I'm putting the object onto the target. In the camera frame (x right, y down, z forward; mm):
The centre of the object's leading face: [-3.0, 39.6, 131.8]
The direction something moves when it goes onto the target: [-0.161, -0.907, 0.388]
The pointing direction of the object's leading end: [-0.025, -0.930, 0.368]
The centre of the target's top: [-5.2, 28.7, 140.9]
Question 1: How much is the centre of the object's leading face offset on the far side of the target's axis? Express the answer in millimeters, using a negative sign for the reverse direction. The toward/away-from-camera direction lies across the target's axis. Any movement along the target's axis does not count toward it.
-4.0
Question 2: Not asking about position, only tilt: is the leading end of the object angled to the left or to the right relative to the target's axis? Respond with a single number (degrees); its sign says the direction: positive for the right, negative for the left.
+8
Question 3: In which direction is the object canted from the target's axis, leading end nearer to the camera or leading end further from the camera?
Nearer
